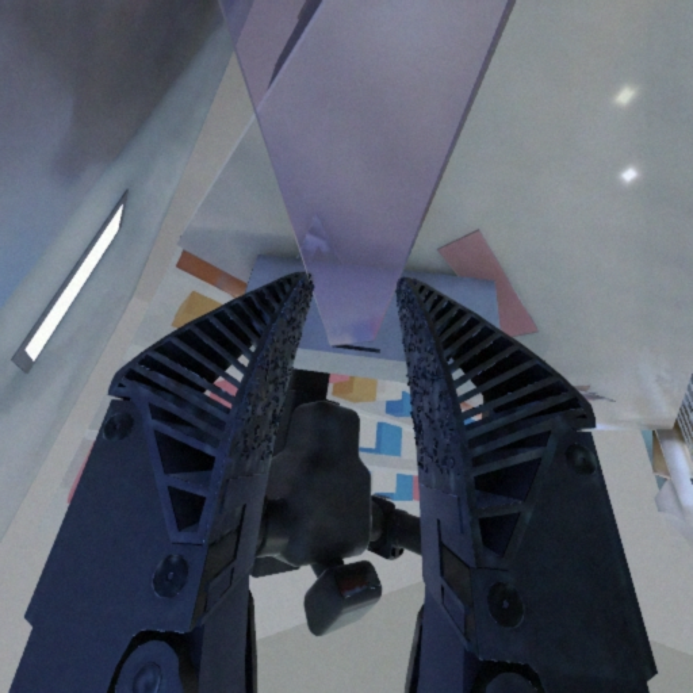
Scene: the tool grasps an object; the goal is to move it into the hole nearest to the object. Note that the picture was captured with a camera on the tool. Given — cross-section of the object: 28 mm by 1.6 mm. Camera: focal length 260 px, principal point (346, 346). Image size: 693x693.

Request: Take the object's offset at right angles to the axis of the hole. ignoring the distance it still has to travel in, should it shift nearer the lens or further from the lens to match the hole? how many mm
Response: further from the lens, 1.6 mm
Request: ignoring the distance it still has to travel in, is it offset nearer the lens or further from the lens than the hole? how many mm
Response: nearer the lens, 1.6 mm
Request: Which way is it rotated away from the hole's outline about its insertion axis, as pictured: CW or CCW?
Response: CCW
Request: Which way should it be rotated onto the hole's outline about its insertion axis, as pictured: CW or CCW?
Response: CW
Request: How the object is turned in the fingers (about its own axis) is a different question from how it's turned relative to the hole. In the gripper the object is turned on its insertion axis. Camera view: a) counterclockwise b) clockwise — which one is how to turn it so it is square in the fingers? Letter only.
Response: b
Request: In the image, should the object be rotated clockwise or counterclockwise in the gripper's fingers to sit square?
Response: clockwise
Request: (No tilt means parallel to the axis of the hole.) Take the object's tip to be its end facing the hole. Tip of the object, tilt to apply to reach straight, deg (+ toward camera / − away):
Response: 11°
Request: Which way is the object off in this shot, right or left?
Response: It's off to the left.
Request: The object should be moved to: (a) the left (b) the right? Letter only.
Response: b
